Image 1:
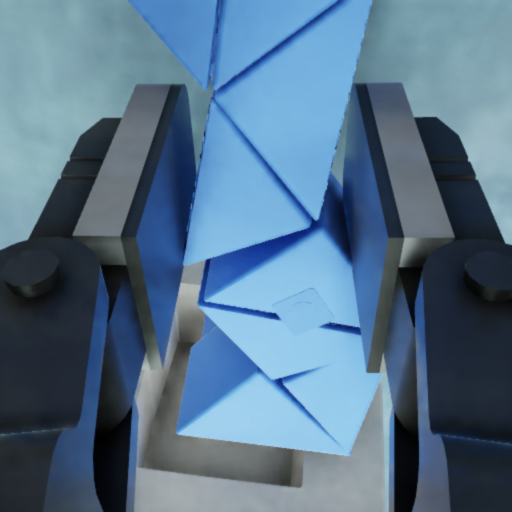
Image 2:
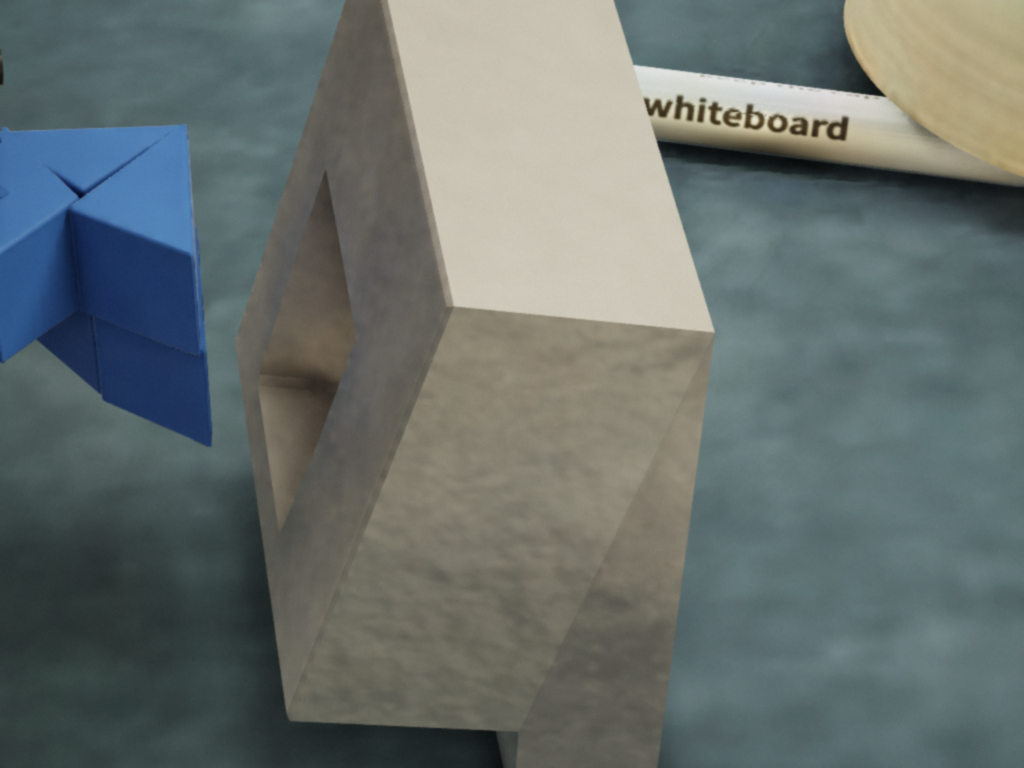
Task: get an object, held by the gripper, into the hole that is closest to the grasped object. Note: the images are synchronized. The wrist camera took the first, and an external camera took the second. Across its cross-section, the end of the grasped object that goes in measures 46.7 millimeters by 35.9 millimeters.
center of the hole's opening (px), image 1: (226, 373)
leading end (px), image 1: (271, 361)
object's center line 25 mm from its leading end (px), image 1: (287, 271)
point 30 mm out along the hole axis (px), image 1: (230, 306)
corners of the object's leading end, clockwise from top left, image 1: (209, 286), (337, 300), (353, 459), (183, 442)
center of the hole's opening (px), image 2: (303, 357)
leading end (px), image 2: (203, 286)
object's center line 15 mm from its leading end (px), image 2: (114, 293)
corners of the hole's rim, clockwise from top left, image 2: (325, 167), (356, 336), (280, 543), (256, 374)
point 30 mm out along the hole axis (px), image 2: (129, 341)
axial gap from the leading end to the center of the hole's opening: 17 mm
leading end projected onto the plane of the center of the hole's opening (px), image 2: (302, 296)
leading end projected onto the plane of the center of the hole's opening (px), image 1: (265, 396)
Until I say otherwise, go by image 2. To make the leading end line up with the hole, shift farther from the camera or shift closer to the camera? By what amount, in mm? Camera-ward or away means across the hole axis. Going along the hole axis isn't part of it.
4 mm closer
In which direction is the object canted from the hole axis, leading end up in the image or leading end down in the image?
up
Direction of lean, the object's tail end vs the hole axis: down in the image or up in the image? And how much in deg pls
10 degrees down
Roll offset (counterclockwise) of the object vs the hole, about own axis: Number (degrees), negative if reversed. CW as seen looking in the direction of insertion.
2
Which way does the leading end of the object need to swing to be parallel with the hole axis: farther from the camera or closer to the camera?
farther
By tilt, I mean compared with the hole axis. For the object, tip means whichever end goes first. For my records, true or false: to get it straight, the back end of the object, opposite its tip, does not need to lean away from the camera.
True
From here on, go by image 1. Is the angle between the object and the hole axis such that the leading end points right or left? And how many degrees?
2 degrees left
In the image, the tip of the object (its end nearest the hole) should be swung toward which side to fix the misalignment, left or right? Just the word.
right
